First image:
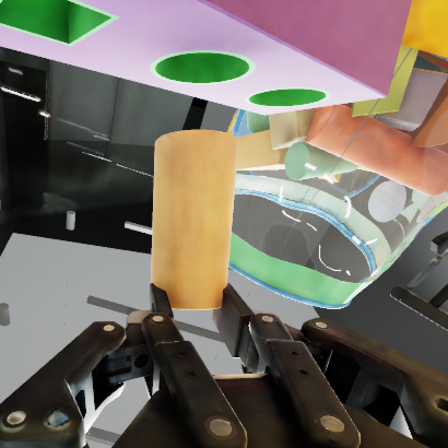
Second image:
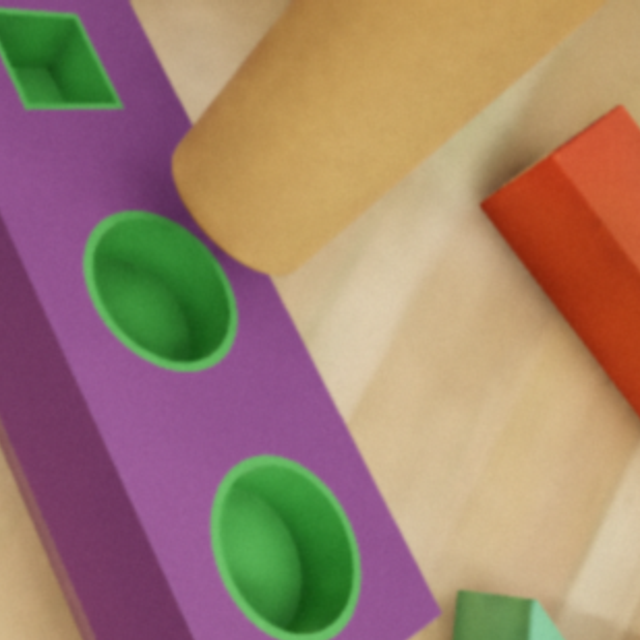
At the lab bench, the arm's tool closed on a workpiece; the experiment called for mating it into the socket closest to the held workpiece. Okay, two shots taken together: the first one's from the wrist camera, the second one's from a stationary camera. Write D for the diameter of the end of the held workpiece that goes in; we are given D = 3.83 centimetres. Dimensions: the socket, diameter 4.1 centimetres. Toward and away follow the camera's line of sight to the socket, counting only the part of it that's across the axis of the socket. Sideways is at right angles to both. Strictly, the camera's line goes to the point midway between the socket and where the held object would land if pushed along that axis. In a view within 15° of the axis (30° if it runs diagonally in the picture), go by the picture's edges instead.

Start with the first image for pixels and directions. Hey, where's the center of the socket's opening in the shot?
(201, 69)

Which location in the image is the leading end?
(196, 141)

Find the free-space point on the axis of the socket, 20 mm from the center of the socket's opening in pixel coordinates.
(197, 121)

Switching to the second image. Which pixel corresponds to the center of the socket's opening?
(164, 288)

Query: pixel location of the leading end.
(238, 208)

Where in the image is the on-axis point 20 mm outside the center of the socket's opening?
(211, 243)

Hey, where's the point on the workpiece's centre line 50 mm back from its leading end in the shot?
(435, 5)

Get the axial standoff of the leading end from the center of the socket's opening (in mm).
28.7 mm

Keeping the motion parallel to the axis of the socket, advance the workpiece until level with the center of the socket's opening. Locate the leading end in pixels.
(168, 276)

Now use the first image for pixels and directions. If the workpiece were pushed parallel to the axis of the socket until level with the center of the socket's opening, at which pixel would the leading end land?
(201, 66)

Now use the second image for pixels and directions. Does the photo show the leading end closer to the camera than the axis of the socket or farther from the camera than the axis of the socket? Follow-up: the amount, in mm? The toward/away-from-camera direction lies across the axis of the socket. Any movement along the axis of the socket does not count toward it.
Farther, 3.9 mm

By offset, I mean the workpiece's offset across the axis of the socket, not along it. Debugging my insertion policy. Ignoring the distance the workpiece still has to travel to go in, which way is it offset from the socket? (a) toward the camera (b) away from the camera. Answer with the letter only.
b

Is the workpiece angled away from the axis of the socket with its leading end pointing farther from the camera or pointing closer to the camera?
Closer

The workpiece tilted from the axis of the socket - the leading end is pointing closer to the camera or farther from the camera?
Closer

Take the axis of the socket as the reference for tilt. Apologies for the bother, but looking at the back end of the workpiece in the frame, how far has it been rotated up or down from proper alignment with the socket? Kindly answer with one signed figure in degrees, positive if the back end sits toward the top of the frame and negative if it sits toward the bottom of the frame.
+1.6°

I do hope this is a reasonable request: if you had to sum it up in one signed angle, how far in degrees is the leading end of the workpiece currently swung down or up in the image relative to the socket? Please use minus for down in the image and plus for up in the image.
-1.6°
